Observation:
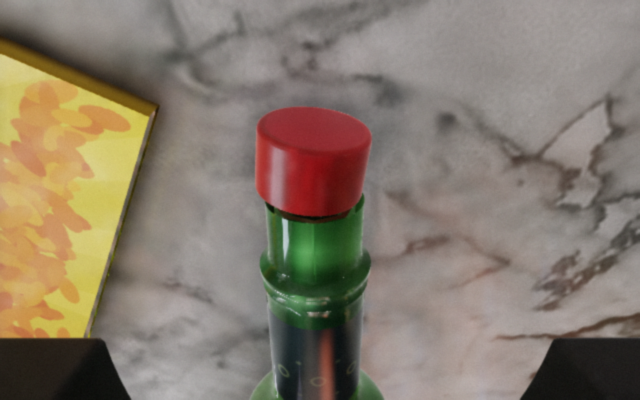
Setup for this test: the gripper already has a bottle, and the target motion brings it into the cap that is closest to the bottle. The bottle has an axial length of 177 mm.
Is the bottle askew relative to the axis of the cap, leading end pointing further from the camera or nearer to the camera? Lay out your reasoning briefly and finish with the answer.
Leading end at (314, 197)
50 mm back along its center line: (316, 352)
If it were straight, that would be at (298, 340)
The difference has a component of 11.1 px nearer to the camera
At about 2.96 px/mm, that's 11.1 / 2.96 = 3.8 mm
Its tail end leans asin(3.8 / 50) = 4° that way, so its leading end points further from the camera
Answer: Further
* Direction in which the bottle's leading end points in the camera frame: [0.00, -0.88, -0.48]
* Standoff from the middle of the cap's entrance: 3.2 mm
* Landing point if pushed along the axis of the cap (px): (316, 185)
